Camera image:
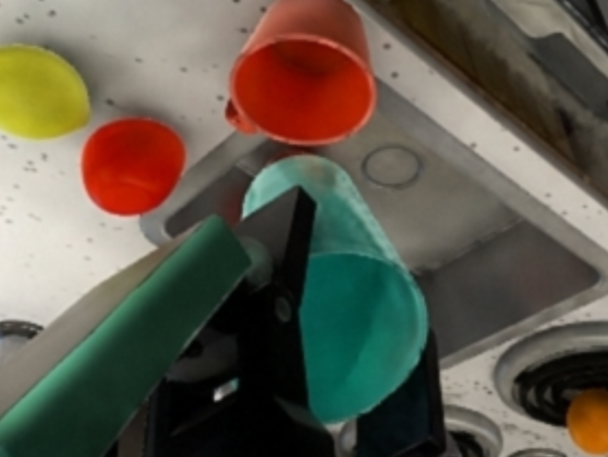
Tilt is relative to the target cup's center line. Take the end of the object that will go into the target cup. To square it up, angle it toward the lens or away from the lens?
Toward the lens
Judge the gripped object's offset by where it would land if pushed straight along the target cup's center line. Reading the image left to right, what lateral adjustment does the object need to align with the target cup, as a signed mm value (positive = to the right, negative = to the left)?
-5.3 mm
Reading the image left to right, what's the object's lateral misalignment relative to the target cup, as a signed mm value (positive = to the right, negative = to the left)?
+5.3 mm
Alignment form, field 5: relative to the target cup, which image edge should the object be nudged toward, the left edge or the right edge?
Left edge
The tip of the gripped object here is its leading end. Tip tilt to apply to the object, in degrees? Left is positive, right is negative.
-10°
